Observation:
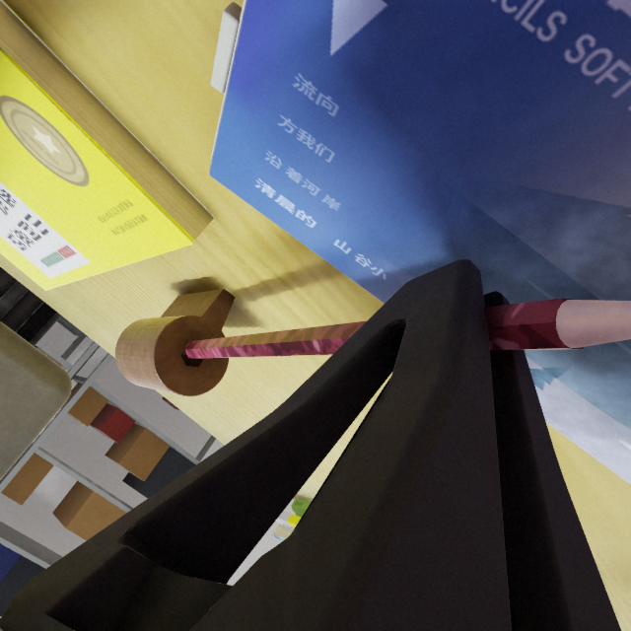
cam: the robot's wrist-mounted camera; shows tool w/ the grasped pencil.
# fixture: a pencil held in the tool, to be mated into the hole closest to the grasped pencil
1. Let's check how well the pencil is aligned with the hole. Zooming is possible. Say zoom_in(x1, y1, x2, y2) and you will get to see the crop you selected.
zoom_in(150, 310, 250, 410)
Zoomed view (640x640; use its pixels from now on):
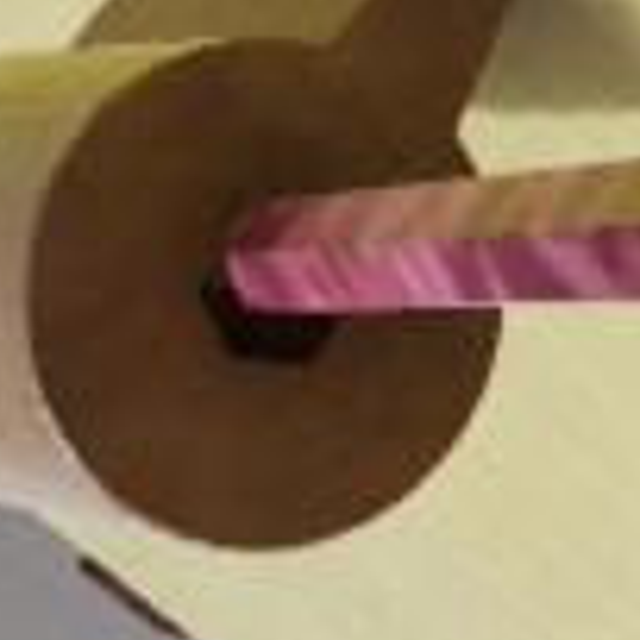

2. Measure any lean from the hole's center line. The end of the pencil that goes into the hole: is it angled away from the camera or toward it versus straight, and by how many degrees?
Away from the camera, 7°

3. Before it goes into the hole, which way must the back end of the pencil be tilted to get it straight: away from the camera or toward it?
The back end must be tilted 7° away from the camera.

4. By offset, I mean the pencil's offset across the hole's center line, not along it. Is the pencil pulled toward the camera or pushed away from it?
pulled

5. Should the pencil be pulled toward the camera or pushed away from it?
pushed

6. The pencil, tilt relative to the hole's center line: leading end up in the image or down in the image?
Down

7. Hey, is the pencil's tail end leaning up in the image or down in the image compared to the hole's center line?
Up

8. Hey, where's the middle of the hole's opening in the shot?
[275, 294]

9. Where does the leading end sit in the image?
[280, 256]

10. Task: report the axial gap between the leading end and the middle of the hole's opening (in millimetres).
3 mm

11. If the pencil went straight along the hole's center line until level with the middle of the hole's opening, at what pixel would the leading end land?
[259, 255]

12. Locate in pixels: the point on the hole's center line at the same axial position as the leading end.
[295, 295]
